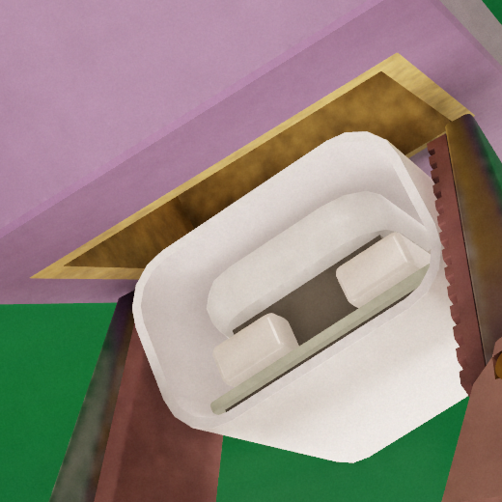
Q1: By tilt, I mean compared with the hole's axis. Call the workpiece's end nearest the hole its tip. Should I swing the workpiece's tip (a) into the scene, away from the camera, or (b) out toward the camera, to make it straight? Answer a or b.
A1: b
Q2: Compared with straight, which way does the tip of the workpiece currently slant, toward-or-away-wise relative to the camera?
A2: Away from the camera
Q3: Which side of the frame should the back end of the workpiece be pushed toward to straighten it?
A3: Right
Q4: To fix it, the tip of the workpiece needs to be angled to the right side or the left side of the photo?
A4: It needs to be angled to the left side.
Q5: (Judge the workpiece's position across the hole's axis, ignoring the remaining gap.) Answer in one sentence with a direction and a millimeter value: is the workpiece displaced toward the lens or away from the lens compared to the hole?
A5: It is displaced 12.4 mm away from the lens.
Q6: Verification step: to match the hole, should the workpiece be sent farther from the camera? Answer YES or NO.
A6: NO
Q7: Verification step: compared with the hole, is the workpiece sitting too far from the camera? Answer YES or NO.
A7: YES
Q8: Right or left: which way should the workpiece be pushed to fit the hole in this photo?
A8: It should be pushed to the left.
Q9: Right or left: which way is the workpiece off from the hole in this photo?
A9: It's off to the right.
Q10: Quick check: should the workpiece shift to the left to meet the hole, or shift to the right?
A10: It should shift to the left.
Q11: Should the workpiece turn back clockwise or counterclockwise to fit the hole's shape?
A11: clockwise
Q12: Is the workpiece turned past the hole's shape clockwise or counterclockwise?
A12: counterclockwise
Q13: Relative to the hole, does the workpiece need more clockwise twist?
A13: Yes.
